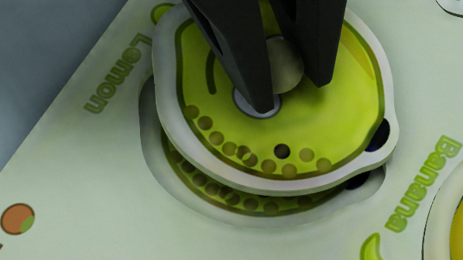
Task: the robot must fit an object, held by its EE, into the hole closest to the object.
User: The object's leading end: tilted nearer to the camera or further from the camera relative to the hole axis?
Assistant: further

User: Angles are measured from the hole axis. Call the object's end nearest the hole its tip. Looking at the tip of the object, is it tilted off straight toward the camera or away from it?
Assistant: Away

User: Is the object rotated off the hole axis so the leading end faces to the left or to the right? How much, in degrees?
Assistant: left, 3°

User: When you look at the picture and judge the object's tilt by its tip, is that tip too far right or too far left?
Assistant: The tip is too far left.

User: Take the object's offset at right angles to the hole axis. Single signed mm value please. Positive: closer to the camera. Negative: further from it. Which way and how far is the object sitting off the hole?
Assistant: -5.2

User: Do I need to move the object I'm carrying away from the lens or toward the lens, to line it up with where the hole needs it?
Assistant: I need to move it toward the lens.

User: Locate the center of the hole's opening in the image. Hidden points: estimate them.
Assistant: (259, 128)

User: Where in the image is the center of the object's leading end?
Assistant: (273, 89)

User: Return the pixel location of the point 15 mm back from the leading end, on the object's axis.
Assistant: (277, 61)

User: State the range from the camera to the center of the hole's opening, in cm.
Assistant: 48.9 cm

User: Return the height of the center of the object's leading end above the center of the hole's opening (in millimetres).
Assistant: 7.8 mm

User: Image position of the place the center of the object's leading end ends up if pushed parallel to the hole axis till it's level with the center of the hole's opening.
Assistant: (273, 108)
